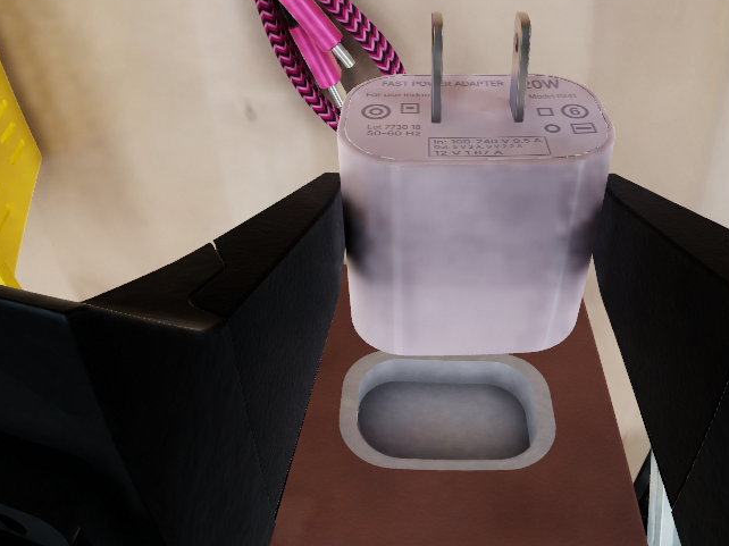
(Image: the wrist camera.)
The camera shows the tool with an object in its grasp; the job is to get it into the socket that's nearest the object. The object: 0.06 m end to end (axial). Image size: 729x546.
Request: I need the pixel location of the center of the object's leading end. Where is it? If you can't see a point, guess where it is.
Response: [464, 300]
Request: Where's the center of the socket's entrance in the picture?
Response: [448, 407]
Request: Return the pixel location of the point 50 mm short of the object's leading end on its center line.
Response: [478, 73]
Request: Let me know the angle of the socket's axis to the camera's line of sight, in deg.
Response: 34°
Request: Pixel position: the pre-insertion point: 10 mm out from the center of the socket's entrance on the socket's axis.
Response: [453, 387]
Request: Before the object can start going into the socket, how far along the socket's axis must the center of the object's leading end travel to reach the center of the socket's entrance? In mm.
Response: 57.3 mm
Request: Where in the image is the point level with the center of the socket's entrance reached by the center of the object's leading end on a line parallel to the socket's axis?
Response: [433, 443]
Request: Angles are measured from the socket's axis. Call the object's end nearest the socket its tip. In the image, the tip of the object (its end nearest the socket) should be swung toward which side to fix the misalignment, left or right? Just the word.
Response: left
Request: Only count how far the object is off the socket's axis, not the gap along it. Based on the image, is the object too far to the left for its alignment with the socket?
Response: Yes
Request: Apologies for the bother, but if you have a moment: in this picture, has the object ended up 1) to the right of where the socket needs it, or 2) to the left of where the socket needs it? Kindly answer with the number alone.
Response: 2
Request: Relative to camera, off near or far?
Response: Near
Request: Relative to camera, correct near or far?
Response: Far
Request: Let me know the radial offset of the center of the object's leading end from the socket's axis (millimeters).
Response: 12.4 mm
